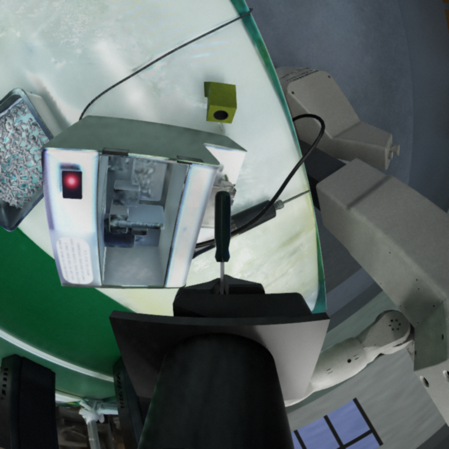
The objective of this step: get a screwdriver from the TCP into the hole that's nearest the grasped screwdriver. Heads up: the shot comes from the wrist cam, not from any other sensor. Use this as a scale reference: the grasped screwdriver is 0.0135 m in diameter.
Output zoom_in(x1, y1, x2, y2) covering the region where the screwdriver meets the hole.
zoom_in(110, 100, 310, 300)
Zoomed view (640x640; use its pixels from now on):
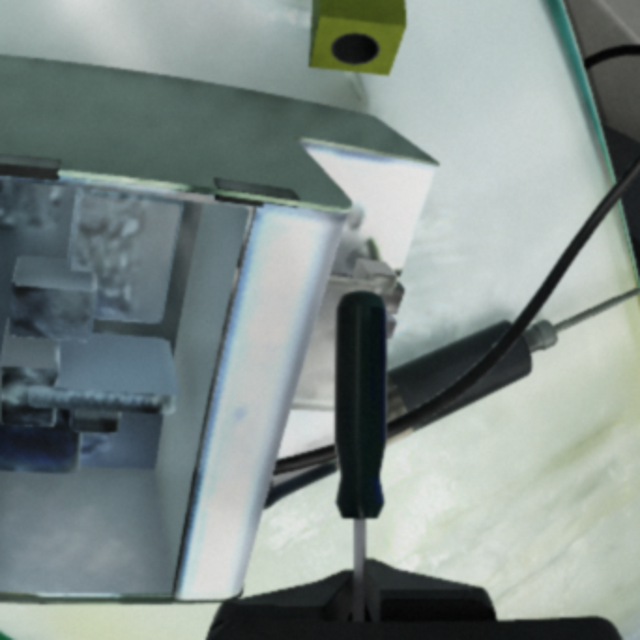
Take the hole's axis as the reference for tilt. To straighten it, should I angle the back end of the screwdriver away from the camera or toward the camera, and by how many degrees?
Toward the camera, 10 degrees
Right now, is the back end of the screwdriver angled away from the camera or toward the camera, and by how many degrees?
Away from the camera, 10 degrees
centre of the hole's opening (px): [355, 49]
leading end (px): [360, 292]
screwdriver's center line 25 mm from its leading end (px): [360, 385]
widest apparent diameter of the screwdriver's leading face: 44 px
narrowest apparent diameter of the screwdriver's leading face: 10 px
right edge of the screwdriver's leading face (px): [382, 292]
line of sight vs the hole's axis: 48°
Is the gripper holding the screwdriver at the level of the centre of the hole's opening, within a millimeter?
no
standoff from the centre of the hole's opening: 87 mm
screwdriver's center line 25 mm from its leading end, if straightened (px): [361, 382]
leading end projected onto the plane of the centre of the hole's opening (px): [360, 49]
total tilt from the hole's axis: 10°
